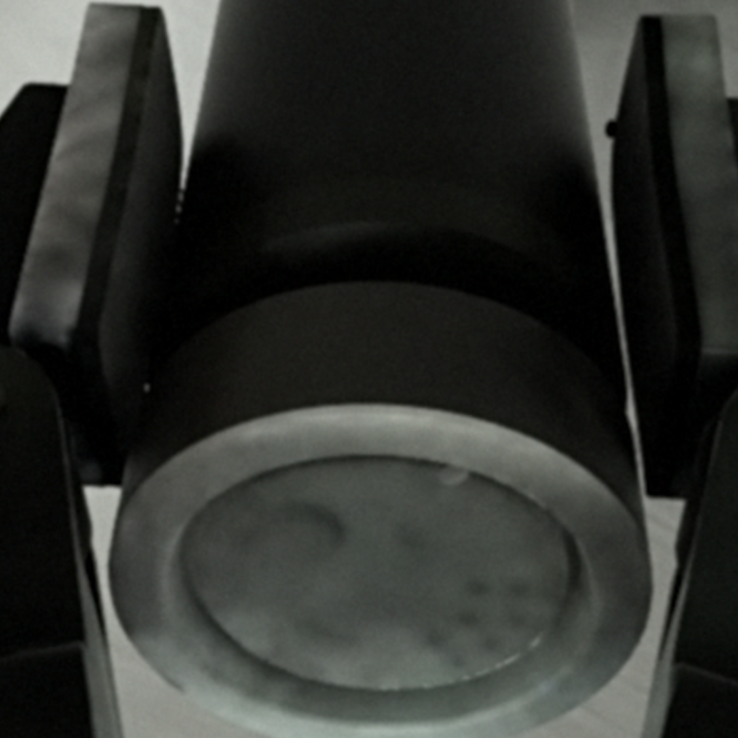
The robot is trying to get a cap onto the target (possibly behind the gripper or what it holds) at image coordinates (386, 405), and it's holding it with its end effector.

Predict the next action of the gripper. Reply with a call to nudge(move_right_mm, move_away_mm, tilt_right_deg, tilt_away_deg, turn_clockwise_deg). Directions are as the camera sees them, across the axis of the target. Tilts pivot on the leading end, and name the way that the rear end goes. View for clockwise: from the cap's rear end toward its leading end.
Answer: nudge(0.2, -0.2, 1, -1, 0)
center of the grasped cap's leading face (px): (382, 466)
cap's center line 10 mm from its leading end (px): (379, 569)
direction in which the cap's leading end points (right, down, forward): [0.05, -0.58, 0.81]
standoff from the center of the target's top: 6.4 mm
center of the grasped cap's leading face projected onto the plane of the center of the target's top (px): (383, 407)
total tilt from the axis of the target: 1°
